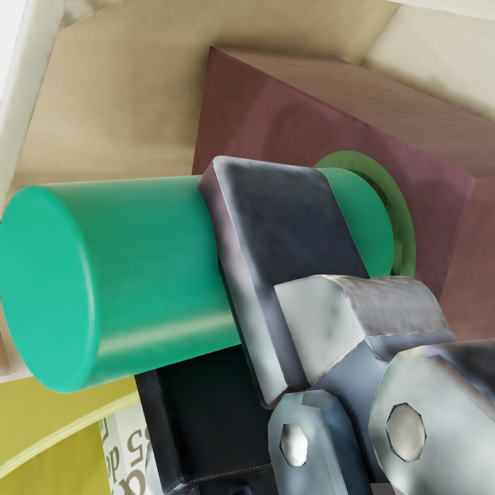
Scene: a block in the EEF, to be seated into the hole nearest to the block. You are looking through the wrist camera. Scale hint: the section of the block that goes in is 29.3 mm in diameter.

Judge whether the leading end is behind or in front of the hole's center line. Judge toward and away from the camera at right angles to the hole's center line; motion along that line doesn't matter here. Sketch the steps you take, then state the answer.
Leading end at (340, 239), hole at (347, 245)
Gap along the axis ≈ 9.7 mm
Pushed straight in, it lands at (375, 234)
Its miss has a component of 29.1 px toward the viewer
Scale that way ≈ 3.1 px/mm
Offset = 29.1 / 3.1 = 9.4 mm
So: In front

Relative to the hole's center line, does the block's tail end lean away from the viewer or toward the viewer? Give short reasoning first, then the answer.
Leading end at (340, 239)
50 mm back along its center line: (110, 284)
If it were straight, that would be at (92, 270)
The difference has a component of 14.0 px toward the viewer
At about 2.57 px/mm, that's 14.0 / 2.57 = 5.4 mm
Its tail end leans asin(5.4 / 50) = 6° that way, so its leading end points away from the viewer
So: Toward

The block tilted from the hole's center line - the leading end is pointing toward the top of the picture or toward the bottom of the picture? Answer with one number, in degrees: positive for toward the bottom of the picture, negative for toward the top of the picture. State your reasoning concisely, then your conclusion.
Leading end at (340, 239)
50 mm back along its center line: (110, 284)
If it were straight, that would be at (92, 270)
The difference has a component of 16.5 px toward the bottom of the picture
At about 6.67 px/mm, that's 16.5 / 6.67 = 2.5 mm
Its tail end leans asin(2.5 / 50) = 3° that way, so its leading end points toward the top of the picture
So: -3

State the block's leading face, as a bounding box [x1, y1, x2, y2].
[291, 167, 396, 309]

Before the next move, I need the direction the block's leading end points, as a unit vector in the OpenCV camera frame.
[0.66, -0.12, 0.74]

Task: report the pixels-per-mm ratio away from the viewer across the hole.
3.0

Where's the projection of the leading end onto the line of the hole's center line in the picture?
(313, 250)
